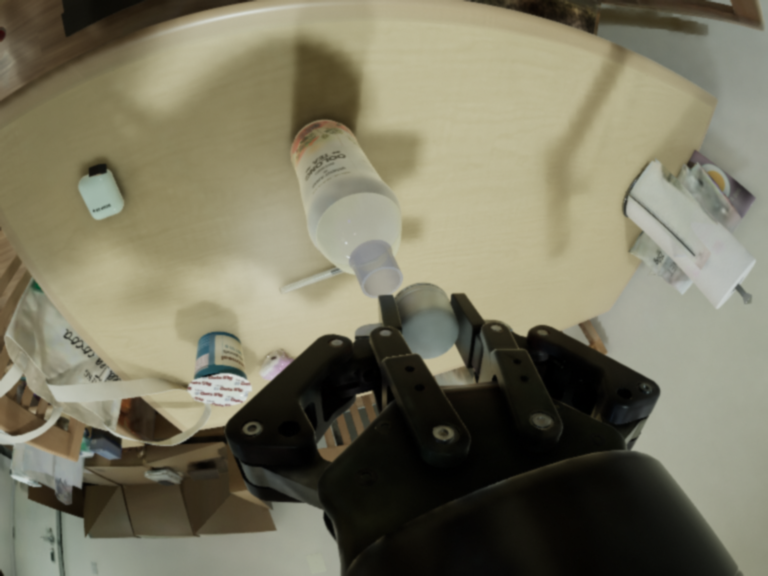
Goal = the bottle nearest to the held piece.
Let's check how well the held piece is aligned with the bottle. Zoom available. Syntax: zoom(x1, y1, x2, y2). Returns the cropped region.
zoom(330, 220, 490, 380)
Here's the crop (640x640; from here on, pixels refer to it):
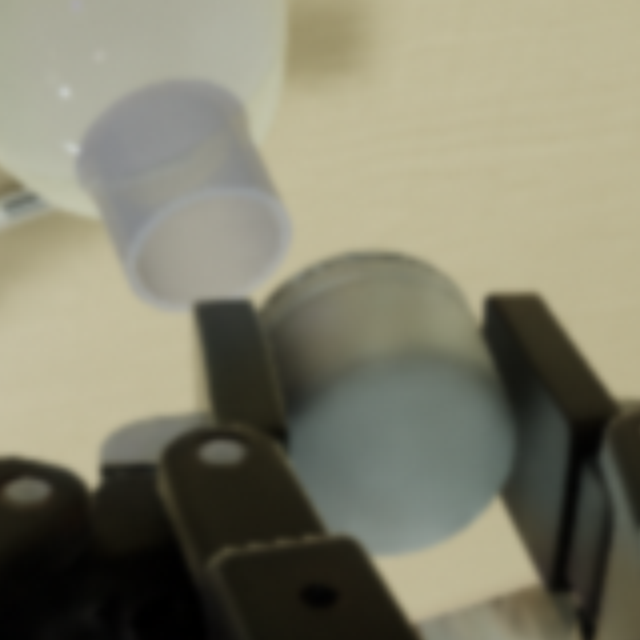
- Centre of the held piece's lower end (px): [359, 357]
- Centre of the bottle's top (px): [210, 252]
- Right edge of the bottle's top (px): [291, 214]
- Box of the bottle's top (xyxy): [127, 186, 292, 313]
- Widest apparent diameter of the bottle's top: 174 px
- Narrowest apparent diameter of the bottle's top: 115 px
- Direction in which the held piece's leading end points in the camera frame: [-0.07, -0.43, 0.90]
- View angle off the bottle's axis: 49°
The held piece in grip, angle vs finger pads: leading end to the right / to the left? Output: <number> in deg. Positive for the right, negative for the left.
0
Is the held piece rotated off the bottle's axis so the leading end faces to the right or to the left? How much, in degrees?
Right, 5°
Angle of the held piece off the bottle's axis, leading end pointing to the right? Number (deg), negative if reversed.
5
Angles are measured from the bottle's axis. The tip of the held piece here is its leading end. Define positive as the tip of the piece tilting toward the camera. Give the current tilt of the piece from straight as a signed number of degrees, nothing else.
-25
